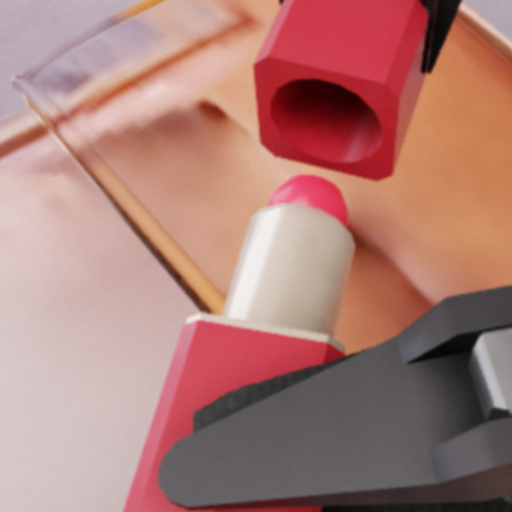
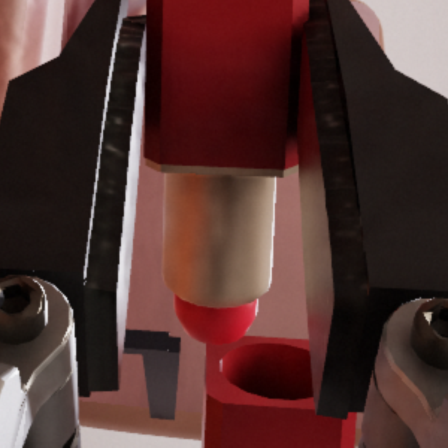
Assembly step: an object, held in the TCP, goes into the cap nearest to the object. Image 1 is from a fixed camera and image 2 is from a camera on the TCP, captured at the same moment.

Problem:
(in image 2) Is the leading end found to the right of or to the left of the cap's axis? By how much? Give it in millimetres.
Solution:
9.3 mm left

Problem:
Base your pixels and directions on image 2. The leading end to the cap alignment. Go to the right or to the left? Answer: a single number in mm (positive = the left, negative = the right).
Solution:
-9.3

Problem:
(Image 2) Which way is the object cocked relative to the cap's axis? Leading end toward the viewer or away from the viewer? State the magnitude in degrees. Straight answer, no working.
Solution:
5 degrees away
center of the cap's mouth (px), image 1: (325, 122)
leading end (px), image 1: (315, 185)
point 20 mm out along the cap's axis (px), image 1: (282, 232)
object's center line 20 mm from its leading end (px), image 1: (285, 299)
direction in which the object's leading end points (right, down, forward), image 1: [0.17, -0.85, 0.50]
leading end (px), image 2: (214, 336)
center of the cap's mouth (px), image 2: (277, 370)
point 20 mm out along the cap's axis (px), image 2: (285, 237)
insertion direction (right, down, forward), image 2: [-0.03, 0.99, 0.14]
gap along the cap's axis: 4.3 mm
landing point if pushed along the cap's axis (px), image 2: (212, 364)
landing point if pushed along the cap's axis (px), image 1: (323, 164)
